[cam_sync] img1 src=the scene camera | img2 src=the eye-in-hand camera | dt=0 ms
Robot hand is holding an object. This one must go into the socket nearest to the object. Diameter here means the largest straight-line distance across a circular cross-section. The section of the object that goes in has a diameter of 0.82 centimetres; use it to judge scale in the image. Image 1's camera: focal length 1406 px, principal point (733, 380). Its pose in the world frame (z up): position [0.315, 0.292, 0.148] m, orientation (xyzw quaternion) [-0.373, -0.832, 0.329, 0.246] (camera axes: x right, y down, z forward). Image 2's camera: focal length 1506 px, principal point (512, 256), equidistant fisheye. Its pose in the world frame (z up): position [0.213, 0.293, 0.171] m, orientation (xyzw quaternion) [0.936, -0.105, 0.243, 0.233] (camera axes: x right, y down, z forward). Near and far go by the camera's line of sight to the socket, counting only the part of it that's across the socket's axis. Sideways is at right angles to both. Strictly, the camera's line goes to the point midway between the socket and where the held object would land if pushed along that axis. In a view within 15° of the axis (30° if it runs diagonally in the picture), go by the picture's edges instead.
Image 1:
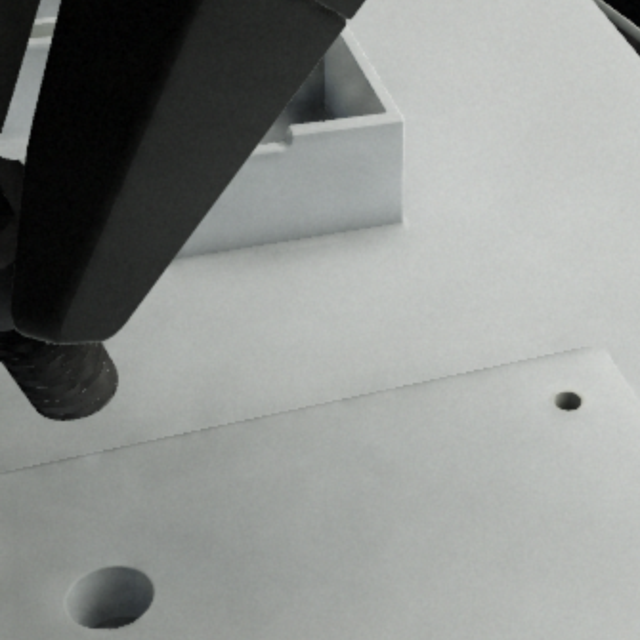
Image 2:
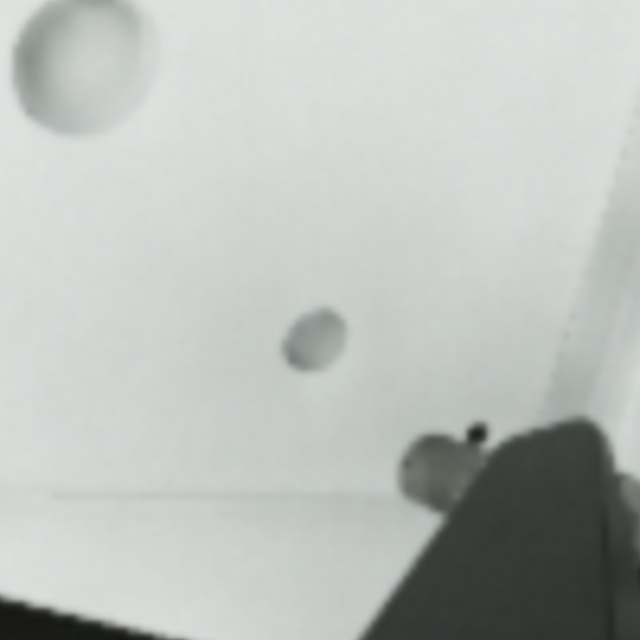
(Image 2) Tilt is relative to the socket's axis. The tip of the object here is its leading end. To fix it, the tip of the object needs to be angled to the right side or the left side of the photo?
It needs to be angled to the right side.

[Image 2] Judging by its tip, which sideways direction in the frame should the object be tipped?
Right

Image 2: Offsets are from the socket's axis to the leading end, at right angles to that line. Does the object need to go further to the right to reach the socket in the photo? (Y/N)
Y

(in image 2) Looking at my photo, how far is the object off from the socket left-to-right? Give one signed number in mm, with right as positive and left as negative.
-0.8 mm
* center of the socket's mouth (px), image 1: (109, 596)
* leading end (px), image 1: (75, 386)
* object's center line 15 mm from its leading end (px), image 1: (21, 303)
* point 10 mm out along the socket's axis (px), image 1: (97, 538)
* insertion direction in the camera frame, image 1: [-0.16, 0.73, 0.66]
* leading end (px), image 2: (425, 467)
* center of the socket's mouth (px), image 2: (317, 341)
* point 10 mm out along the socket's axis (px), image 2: (349, 377)
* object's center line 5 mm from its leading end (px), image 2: (456, 479)
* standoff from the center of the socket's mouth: 0.0317 m
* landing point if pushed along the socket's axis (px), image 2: (310, 344)
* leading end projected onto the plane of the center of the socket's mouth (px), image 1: (116, 592)

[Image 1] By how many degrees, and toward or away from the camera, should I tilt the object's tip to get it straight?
15 degrees, toward the camera.

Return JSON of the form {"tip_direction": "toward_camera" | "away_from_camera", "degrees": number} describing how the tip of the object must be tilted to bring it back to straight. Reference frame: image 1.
{"tip_direction": "toward_camera", "degrees": 15}
